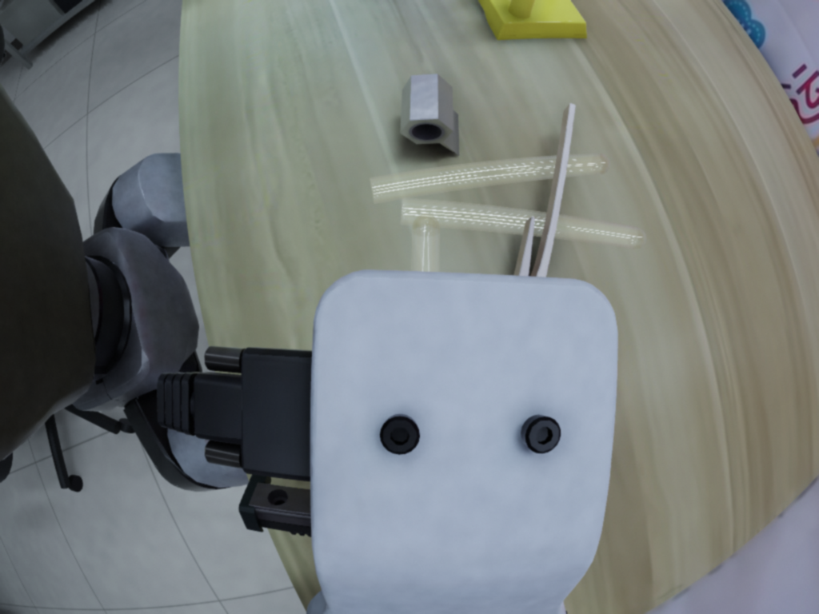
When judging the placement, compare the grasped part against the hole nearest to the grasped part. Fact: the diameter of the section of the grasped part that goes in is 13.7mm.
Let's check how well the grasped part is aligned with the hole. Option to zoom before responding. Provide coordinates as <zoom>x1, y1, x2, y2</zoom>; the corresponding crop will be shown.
<zoom>310, 70, 560, 320</zoom>
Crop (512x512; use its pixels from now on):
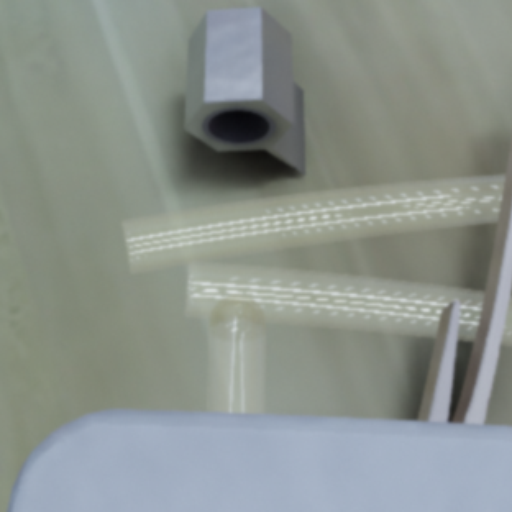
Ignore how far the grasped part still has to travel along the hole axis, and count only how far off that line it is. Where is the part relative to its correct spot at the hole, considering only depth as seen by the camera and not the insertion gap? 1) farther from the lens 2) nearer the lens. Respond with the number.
1
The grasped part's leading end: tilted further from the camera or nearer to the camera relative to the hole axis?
further
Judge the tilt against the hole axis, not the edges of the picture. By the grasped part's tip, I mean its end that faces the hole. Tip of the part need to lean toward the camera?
Yes
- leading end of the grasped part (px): (237, 298)
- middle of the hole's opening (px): (238, 127)
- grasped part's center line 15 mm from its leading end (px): (237, 354)
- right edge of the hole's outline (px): (269, 127)
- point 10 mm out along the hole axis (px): (238, 158)
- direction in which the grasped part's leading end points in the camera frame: [0.02, -0.97, 0.22]
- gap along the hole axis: 48.3 mm
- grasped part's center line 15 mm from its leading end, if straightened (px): (236, 356)
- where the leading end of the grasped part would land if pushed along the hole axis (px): (239, 131)
